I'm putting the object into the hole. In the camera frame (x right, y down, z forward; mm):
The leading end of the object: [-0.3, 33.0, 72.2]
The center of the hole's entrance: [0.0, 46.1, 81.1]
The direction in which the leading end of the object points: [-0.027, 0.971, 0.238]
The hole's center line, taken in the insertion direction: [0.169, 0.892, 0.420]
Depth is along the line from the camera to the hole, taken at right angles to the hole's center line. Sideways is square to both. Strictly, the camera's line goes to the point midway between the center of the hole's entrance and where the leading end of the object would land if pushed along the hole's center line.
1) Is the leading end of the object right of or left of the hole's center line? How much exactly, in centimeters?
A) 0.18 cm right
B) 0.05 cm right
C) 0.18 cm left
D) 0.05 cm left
A

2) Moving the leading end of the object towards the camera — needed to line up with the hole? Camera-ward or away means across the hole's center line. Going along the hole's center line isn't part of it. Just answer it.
no

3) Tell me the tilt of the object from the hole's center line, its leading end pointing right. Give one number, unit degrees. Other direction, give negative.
-13.3

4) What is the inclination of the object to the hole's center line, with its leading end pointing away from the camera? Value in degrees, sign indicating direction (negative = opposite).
-8.9
